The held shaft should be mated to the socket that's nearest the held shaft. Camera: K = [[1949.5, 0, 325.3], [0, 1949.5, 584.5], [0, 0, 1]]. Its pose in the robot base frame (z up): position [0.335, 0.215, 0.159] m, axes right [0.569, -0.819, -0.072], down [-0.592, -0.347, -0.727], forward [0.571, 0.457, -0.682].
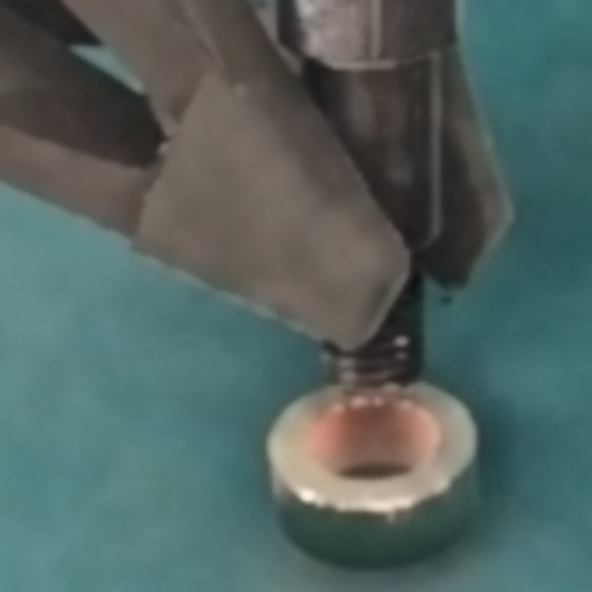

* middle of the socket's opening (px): [372, 439]
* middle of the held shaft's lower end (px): [371, 382]
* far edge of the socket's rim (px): [369, 400]
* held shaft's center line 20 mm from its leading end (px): [368, 218]
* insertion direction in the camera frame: [0.07, 0.73, 0.68]
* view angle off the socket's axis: 51°
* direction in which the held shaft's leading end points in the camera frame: [0.02, 0.87, 0.48]
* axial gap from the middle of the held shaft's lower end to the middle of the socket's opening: 8.4 mm
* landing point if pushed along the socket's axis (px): [375, 438]
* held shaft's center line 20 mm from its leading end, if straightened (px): [361, 238]

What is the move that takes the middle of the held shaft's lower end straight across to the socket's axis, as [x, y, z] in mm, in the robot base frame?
[-0.3, 0.2, 0.0]

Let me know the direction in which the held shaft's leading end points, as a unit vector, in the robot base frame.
[-0.23, -0.10, -0.97]

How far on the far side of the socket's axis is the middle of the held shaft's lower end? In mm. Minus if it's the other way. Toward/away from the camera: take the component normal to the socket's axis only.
0.2

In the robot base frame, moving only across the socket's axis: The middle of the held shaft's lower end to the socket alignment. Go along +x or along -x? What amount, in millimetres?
0.3 mm -x

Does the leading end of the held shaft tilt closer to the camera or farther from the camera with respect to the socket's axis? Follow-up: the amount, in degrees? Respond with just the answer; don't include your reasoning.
14° closer

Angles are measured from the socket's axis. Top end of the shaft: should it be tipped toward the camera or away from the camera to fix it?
toward

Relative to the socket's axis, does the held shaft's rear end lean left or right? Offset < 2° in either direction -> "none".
right

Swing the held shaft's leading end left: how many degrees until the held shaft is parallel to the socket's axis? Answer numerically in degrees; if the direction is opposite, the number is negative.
-3
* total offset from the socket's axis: 0.4 mm
